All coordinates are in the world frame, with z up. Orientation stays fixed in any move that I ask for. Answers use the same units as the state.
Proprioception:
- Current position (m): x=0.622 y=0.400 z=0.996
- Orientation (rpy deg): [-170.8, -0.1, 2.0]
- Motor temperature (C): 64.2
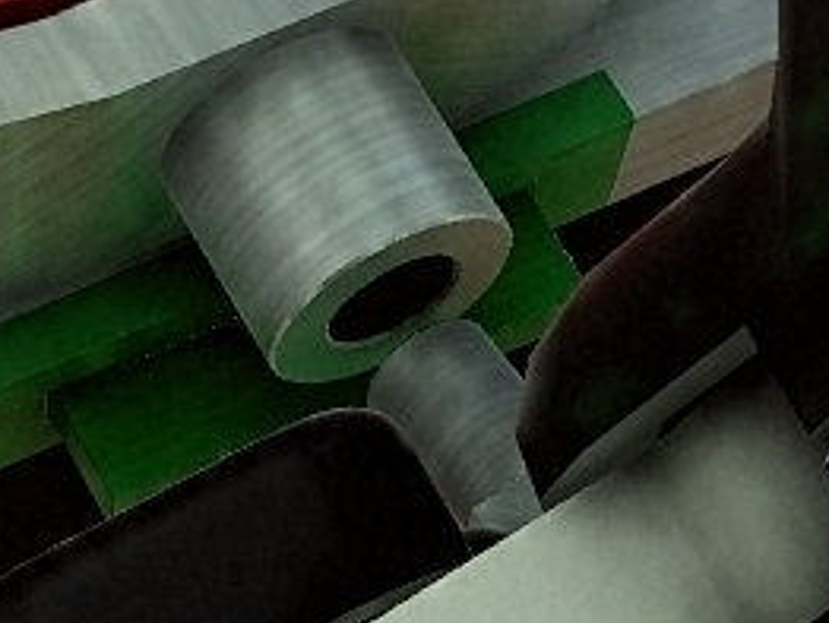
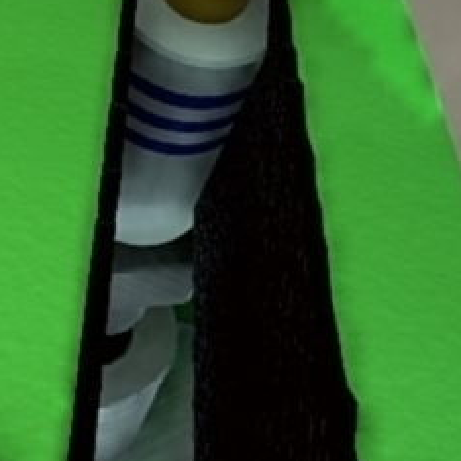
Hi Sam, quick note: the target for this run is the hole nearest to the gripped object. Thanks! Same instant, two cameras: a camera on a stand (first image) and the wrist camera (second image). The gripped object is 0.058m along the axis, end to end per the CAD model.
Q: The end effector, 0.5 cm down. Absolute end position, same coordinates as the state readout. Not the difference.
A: x=0.622 y=0.400 z=0.991

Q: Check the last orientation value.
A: [-170.8, -0.1, 2.0]
